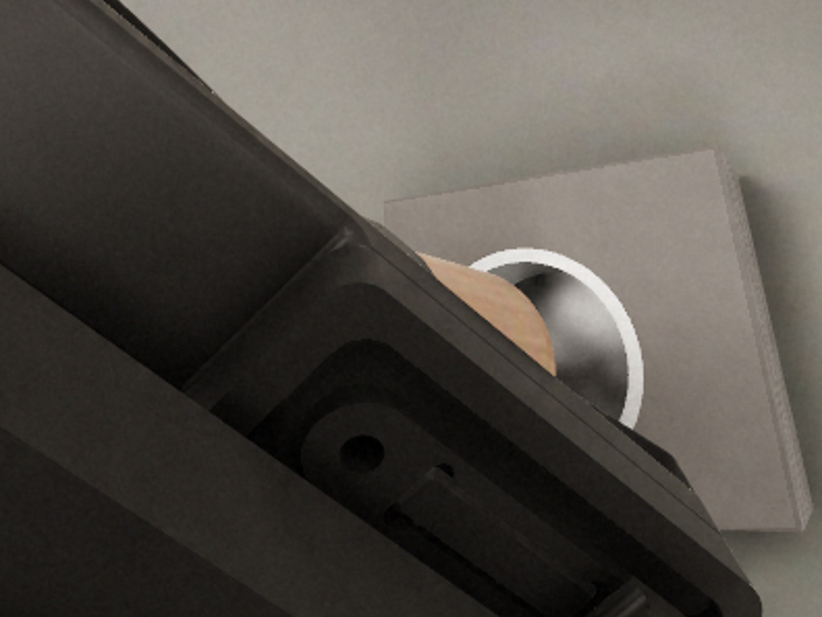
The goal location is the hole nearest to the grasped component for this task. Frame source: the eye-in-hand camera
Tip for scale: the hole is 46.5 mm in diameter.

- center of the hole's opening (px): [526, 364]
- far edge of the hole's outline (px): [435, 362]
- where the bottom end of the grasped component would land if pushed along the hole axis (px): [469, 363]

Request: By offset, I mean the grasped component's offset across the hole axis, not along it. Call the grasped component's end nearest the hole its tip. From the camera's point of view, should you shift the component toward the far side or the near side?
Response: The near side

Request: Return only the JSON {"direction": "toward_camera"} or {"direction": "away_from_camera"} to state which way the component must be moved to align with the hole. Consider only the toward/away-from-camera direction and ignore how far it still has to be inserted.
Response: {"direction": "toward_camera"}
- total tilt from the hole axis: 1°
